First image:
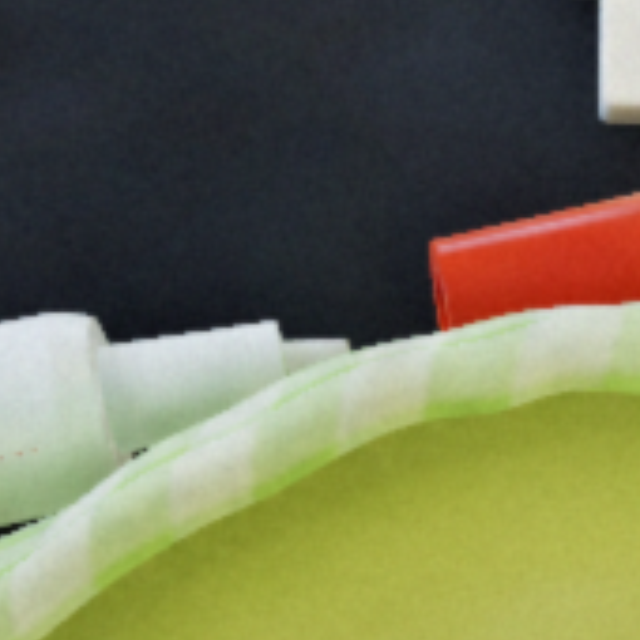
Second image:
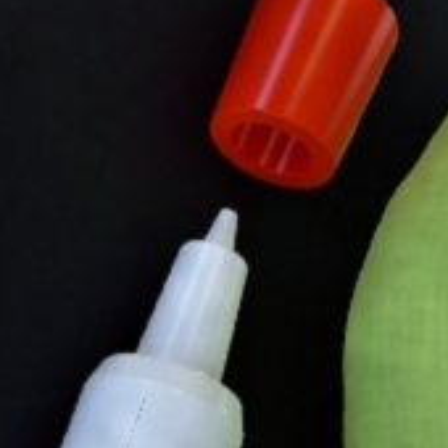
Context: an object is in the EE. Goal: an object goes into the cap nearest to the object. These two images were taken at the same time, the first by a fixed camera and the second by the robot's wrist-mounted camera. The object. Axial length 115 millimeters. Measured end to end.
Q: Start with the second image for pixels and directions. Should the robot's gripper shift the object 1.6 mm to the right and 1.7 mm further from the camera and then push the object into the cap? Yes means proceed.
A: No. That move goes the wrong way. Swing the object's back end 5° to the left, pivoting on its leading end. Shift the object 1.6 mm to the right and 1.7 mm nearer to the camera. Then push it straight in.
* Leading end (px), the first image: [349, 349]
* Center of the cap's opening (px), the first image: [445, 327]
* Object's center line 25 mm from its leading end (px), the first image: [80, 407]
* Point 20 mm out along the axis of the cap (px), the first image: [229, 364]
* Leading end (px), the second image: [229, 212]
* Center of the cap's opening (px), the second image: [271, 150]
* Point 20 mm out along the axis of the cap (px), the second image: [210, 292]
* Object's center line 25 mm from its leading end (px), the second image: [163, 410]
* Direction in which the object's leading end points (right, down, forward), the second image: [0.29, -0.80, 0.52]
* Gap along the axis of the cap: 9.0 mm
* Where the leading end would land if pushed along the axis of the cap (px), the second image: [256, 151]
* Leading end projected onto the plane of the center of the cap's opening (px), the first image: [444, 332]
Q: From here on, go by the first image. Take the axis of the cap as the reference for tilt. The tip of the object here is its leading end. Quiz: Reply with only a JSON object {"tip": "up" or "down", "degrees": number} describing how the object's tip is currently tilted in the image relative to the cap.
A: {"tip": "up", "degrees": 2}
